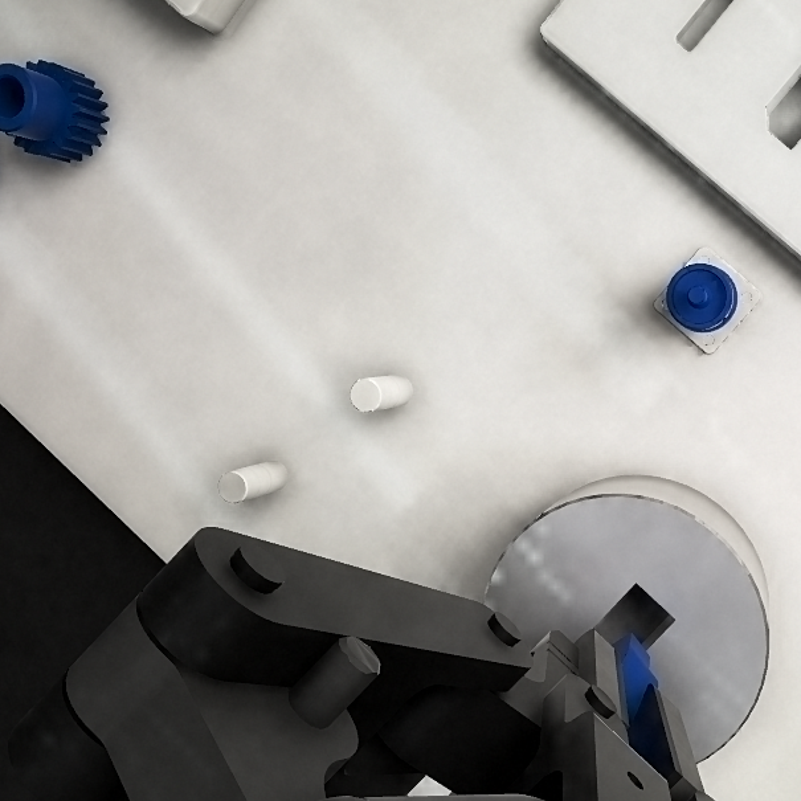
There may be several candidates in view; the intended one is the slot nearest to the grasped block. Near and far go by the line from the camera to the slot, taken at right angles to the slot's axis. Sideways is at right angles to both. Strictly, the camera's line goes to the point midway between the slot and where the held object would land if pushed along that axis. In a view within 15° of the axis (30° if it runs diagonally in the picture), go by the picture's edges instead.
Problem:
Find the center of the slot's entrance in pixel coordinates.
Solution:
(620, 639)
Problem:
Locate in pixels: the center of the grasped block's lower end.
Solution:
(604, 667)
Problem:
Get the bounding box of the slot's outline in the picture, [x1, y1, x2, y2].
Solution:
[565, 582, 676, 694]
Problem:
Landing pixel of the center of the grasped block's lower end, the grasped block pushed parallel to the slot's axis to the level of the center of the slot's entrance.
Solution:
(608, 659)
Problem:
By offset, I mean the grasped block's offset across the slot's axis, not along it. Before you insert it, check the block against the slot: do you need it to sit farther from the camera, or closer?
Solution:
Closer
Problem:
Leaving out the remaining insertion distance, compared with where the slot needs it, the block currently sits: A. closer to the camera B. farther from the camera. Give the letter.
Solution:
B
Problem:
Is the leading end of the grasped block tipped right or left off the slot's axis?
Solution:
left
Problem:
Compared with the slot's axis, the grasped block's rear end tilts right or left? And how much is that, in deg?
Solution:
right, 7.3 deg
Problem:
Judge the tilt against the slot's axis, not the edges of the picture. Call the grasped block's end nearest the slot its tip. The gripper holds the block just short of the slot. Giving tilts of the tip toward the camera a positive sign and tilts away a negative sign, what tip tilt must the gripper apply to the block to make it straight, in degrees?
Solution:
-3.8°
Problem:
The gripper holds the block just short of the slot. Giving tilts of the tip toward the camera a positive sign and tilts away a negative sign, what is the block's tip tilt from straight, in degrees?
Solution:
+3.8°
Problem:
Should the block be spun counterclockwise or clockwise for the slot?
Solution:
Counterclockwise
